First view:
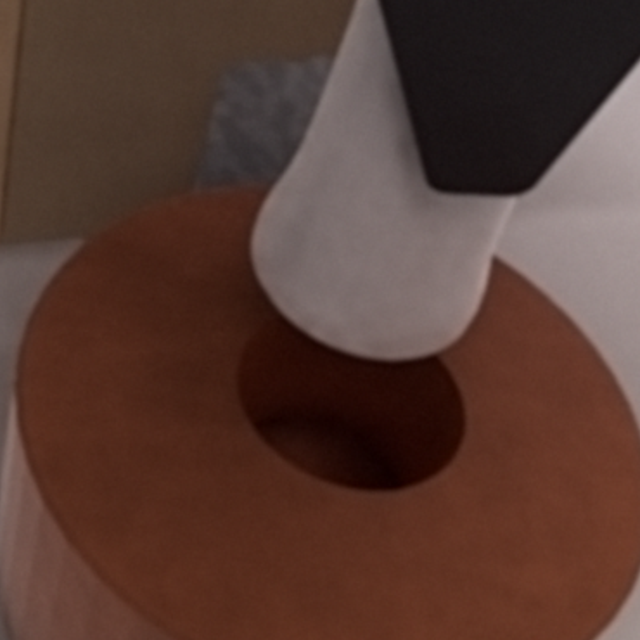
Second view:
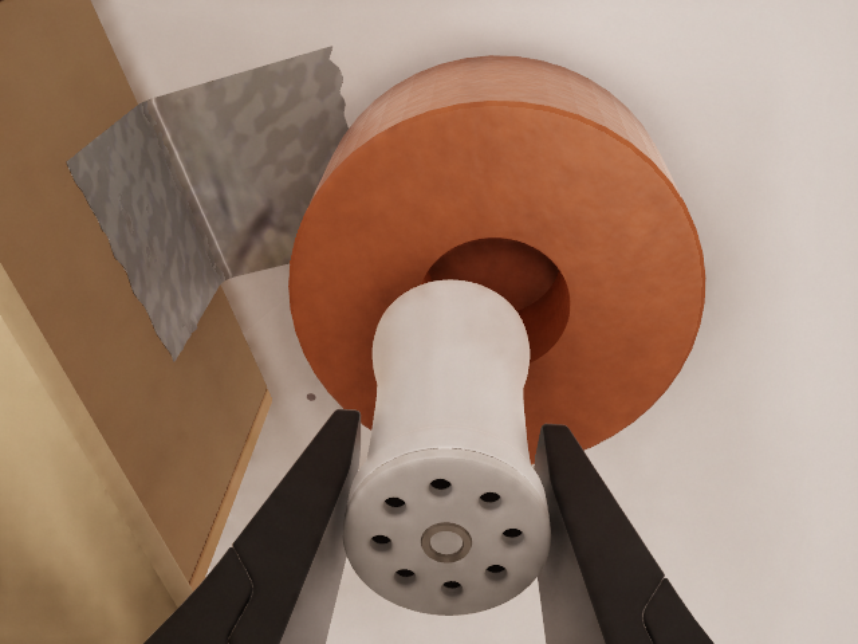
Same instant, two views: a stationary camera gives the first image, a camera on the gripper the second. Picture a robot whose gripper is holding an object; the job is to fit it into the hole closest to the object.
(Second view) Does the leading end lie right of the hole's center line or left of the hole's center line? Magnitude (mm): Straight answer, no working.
Left, 8 mm
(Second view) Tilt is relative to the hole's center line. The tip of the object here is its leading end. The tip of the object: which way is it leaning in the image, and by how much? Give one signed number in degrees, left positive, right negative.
2°
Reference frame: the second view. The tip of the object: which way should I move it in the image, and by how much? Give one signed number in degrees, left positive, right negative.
-2°
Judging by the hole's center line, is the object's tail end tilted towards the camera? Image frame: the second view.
Yes
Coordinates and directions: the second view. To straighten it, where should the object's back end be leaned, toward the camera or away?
It should be leaned away from the camera.
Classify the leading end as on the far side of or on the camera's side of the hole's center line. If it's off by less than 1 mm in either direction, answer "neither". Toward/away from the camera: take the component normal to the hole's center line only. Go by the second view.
Far side
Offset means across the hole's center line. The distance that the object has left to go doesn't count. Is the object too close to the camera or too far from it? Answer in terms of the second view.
Too far
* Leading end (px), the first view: (361, 276)
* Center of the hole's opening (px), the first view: (353, 392)
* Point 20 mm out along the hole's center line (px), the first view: (397, 286)
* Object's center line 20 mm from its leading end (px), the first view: (413, 160)
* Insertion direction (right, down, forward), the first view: [-0.28, 0.72, 0.63]
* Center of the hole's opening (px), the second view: (493, 307)
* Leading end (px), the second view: (451, 346)
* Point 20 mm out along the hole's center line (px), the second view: (493, 358)
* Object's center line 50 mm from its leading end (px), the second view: (446, 516)
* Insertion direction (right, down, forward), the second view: [0.06, -0.50, 0.86]
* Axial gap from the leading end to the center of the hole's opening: 14 mm
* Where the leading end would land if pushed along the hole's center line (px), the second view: (453, 312)
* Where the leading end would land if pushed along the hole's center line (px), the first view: (334, 345)
